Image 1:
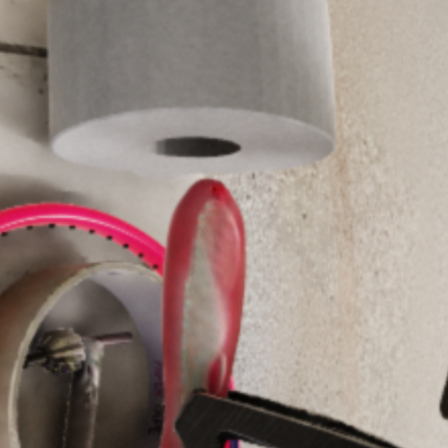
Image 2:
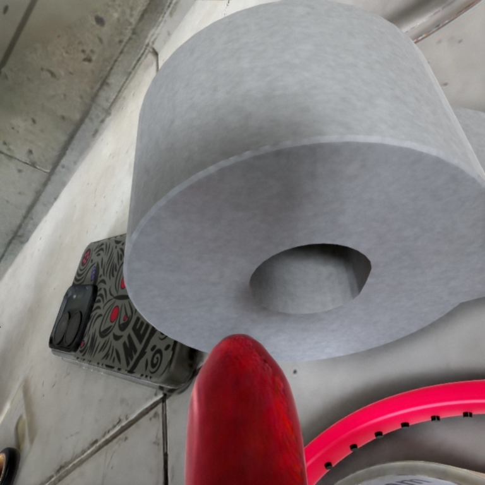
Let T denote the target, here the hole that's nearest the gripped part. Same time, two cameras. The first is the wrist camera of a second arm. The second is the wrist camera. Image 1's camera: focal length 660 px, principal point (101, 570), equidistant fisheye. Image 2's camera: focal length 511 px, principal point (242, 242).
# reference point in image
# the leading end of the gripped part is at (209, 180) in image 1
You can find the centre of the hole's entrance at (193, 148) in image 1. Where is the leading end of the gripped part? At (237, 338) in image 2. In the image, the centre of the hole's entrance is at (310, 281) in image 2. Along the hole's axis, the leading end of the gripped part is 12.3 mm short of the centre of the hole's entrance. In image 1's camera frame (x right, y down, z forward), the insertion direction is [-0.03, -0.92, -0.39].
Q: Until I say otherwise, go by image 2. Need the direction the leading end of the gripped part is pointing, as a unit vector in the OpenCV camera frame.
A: [-0.07, -0.82, 0.57]

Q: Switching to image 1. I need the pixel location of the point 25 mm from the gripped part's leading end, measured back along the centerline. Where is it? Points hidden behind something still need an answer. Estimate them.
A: (204, 275)

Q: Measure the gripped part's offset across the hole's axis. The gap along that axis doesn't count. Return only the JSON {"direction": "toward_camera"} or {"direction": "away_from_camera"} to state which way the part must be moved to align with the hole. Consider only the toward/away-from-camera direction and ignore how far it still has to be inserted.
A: {"direction": "away_from_camera"}

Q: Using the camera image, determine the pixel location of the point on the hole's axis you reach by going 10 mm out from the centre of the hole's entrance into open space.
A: (194, 182)

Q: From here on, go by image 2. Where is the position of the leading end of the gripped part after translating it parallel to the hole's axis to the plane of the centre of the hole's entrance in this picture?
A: (233, 285)

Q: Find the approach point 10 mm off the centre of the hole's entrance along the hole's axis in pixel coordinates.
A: (318, 323)

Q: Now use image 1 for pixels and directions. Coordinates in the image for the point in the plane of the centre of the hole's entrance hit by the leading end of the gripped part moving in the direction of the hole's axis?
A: (208, 134)

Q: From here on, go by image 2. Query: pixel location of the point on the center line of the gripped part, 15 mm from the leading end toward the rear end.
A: (242, 417)
